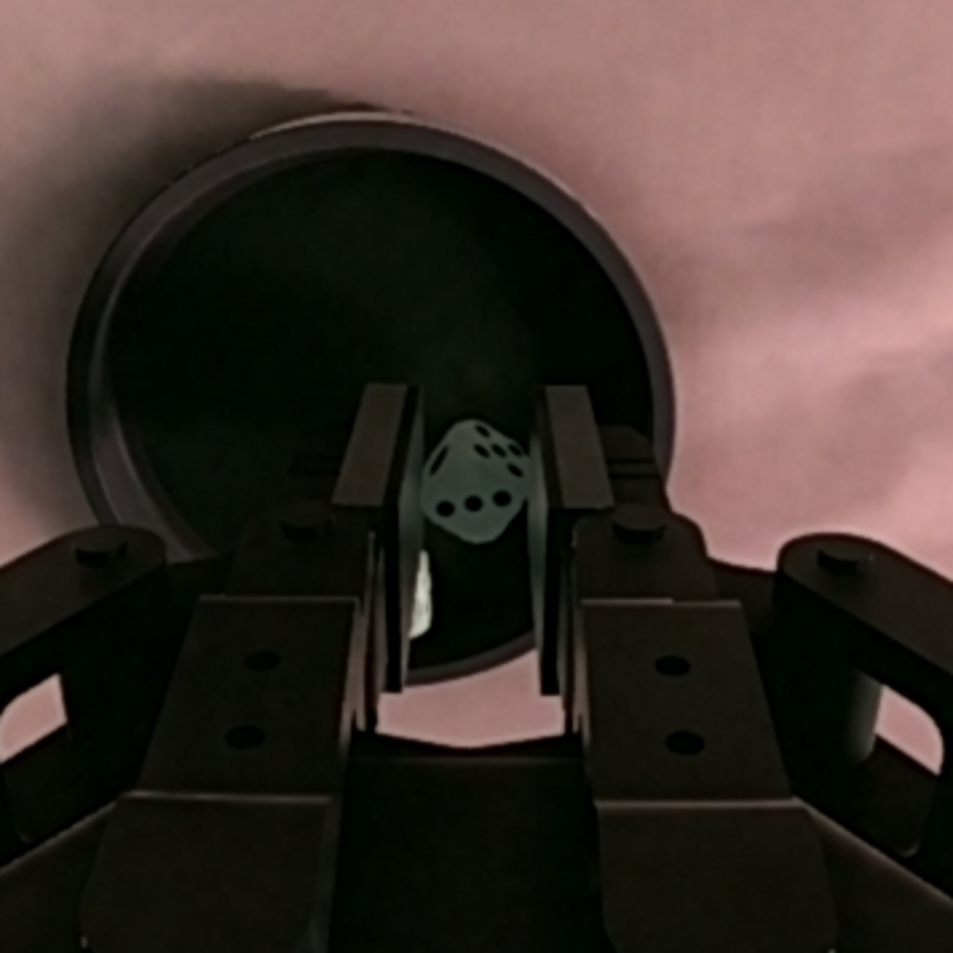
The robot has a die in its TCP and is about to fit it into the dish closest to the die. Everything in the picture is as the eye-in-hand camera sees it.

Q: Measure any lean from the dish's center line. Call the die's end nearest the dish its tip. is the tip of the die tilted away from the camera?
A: no
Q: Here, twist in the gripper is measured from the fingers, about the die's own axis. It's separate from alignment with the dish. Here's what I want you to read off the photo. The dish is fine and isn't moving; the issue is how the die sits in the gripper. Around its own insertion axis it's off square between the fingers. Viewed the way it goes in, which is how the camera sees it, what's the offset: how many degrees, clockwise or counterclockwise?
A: 33 degrees clockwise
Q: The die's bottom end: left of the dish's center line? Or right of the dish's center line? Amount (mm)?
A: Right, 15 mm
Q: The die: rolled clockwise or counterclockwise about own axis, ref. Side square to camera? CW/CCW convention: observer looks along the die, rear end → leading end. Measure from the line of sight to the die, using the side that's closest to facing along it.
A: Clockwise
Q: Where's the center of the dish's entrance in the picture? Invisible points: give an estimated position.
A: (364, 431)
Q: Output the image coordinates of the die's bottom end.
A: (476, 460)
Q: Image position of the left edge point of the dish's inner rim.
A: (87, 389)
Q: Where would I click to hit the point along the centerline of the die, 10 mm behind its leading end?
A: (473, 500)
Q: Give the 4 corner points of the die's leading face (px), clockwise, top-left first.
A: (463, 409), (533, 450), (487, 509), (418, 469)
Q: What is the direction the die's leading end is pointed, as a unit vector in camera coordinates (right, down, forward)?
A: [0.05, -0.44, 0.90]
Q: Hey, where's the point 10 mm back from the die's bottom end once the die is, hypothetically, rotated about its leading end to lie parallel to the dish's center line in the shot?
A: (474, 494)
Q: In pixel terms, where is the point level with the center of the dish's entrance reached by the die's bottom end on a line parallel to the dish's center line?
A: (476, 441)
